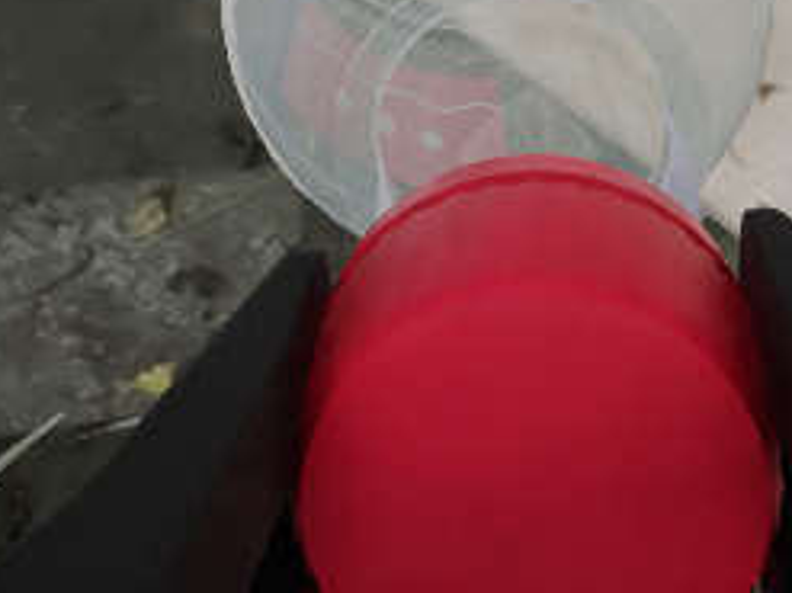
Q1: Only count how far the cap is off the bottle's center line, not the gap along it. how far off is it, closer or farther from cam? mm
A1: farther, 7.4 mm
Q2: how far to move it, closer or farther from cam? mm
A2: closer, 7.4 mm
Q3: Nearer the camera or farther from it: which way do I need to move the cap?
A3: Nearer the camera.
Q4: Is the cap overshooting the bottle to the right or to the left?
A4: left
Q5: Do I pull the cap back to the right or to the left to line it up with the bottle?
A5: right
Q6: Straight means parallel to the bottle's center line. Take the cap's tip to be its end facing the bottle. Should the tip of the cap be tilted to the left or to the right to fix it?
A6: The tip should be tilted to the left.
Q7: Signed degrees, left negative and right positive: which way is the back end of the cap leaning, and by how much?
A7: -5°
